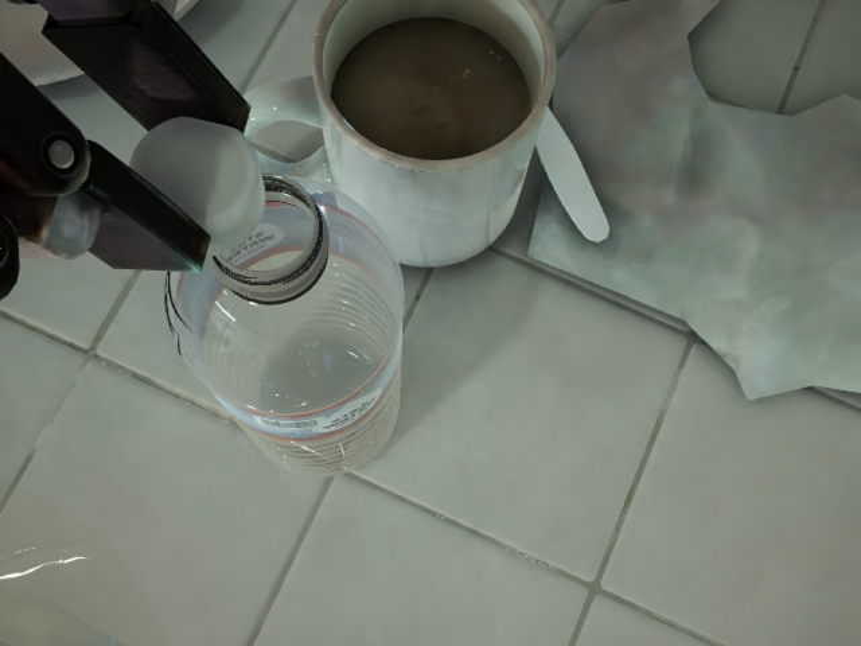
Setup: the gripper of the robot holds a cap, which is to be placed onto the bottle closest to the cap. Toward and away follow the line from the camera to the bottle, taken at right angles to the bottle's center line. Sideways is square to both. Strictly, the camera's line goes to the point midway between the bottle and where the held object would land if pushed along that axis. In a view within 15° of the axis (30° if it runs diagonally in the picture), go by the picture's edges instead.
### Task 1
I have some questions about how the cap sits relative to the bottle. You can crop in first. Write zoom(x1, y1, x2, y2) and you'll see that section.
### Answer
zoom(60, 40, 380, 360)
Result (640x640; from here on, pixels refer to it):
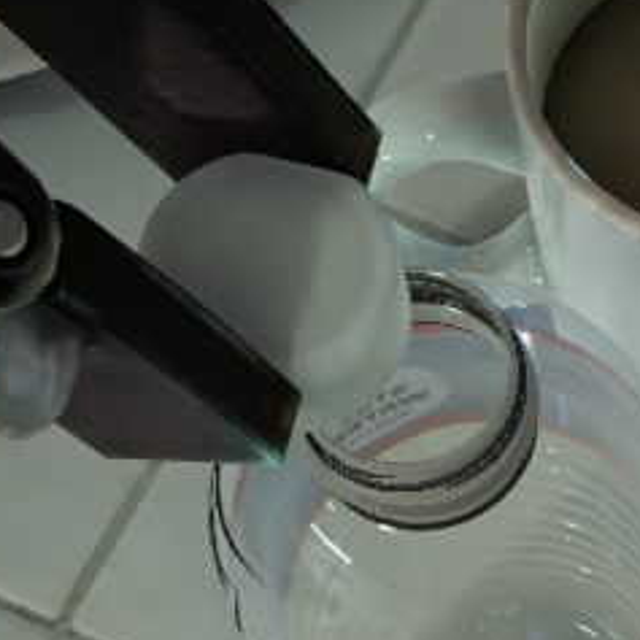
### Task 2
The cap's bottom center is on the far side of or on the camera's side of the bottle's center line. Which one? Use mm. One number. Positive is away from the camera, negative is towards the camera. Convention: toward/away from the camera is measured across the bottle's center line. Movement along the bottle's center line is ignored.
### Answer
5.1
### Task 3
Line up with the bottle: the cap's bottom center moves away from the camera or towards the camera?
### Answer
Towards
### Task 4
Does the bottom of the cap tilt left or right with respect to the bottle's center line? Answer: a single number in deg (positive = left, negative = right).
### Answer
4
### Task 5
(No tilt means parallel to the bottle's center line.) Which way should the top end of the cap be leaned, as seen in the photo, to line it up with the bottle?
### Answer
Left
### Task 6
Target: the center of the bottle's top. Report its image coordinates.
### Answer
(404, 365)
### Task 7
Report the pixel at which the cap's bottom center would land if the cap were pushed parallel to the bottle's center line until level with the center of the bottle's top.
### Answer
(301, 356)
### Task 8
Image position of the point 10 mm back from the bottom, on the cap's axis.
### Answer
(270, 275)
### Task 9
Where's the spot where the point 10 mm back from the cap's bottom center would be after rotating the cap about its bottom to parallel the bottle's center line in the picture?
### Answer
(264, 275)
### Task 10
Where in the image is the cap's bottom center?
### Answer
(283, 317)
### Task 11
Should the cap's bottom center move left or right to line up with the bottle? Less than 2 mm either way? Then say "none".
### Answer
Right
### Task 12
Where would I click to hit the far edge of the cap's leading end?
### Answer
(240, 209)
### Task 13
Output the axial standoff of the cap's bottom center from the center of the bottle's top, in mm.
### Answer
10.3 mm
